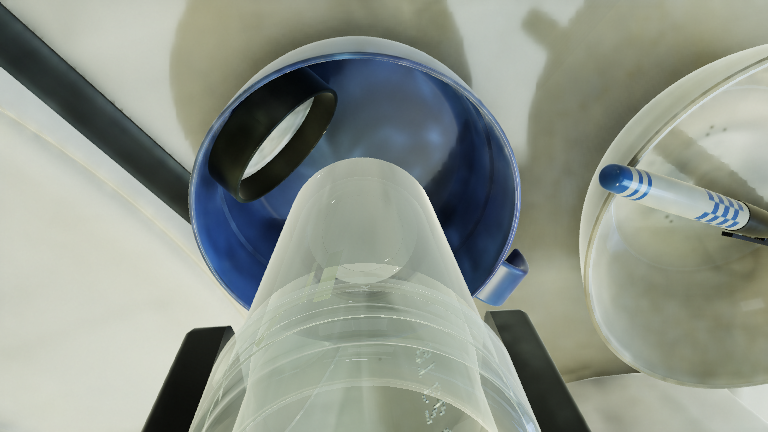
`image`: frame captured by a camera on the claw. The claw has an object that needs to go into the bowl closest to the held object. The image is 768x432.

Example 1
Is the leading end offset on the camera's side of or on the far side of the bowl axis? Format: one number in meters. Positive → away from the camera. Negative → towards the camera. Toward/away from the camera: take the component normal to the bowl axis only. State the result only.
-0.007
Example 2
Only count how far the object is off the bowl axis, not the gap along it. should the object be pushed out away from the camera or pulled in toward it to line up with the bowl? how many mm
pushed out away from the camera, 7 mm
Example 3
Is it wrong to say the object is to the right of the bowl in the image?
No
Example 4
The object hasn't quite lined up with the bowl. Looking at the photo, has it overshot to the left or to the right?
It has overshot to the right.
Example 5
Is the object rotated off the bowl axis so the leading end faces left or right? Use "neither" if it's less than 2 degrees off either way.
neither
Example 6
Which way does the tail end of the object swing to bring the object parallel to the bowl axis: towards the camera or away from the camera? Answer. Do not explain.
Away
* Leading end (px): [362, 227]
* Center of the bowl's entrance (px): [357, 220]
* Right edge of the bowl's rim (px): [516, 215]
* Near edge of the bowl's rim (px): [352, 58]
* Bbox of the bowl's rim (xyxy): [193, 59, 515, 340]
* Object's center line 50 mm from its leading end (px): [363, 304]
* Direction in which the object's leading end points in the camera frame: [-0.04, -0.30, 0.95]
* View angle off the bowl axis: 30 degrees
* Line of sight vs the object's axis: 19 degrees
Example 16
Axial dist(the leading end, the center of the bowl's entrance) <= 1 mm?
No
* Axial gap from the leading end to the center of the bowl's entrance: 0.016 m
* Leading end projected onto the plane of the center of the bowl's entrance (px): [361, 201]
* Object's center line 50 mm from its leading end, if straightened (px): [366, 345]
